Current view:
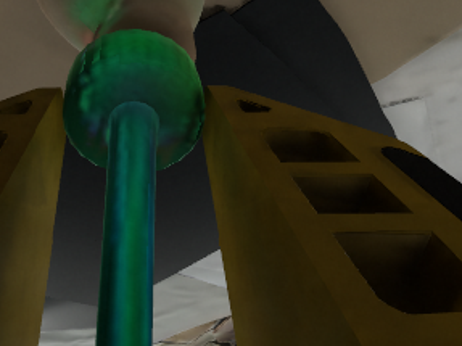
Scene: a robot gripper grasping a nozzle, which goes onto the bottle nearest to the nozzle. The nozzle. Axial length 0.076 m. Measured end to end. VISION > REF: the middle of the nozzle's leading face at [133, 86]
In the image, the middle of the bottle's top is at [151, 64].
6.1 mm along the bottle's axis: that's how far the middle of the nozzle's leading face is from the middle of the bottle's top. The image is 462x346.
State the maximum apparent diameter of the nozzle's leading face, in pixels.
132
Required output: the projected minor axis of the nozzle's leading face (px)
113
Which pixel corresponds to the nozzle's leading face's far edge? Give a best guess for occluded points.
[145, 140]
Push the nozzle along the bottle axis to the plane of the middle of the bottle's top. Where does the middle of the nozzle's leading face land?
[128, 67]
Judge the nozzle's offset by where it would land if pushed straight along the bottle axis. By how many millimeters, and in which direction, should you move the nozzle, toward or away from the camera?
1.3 mm away from the camera
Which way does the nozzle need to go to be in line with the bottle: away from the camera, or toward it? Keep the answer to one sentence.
It needs to go away from the camera.
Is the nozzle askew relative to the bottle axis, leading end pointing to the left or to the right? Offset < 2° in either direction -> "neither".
Right
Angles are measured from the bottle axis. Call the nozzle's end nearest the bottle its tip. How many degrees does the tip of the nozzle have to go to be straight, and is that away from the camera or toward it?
19°, toward the camera
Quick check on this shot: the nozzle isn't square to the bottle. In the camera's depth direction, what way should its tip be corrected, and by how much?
Toward the camera, 19°
